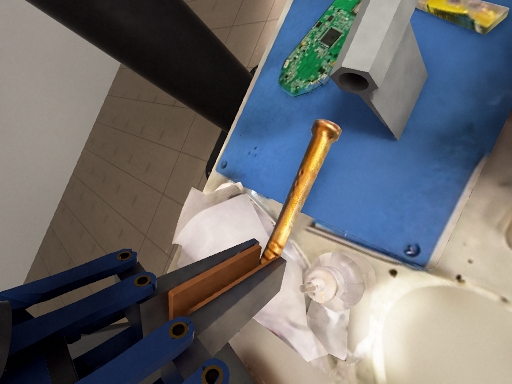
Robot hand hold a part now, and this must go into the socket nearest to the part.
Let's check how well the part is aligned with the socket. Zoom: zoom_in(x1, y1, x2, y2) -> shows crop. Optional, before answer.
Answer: zoom_in(210, 50, 430, 270)
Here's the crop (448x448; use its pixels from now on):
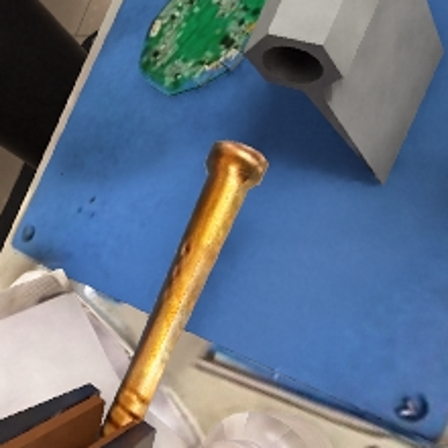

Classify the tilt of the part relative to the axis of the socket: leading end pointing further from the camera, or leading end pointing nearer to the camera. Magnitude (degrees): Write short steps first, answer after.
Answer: If it were straight, the part would be seen about 70° from end-on
It's seen about 77° from end-on
Its back end leans 77 - 70 = 7° further from the camera, so its leading end points nearer to the camera
Final answer: 7° nearer

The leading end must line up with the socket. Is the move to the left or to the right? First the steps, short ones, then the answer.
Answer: Leading end at x=242, y=149, socket at x=291, y=65
Gap along the axis ≈ 24.1 mm
Pushed straight in, it lands at x=281, y=61
Its miss has a component of 11.3 px to the left
Scale that way ≈ 4.04 px/mm
Offset = 11.3 / 4.04 = 2.8 mm
Final answer: right
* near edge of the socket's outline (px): x=299, y=48
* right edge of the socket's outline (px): x=322, y=75
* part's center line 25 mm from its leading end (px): x=201, y=240
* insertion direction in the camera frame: [0.40, -0.91, -0.01]
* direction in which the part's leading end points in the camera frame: [0.38, -0.92, -0.13]
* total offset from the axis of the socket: 2.8 mm
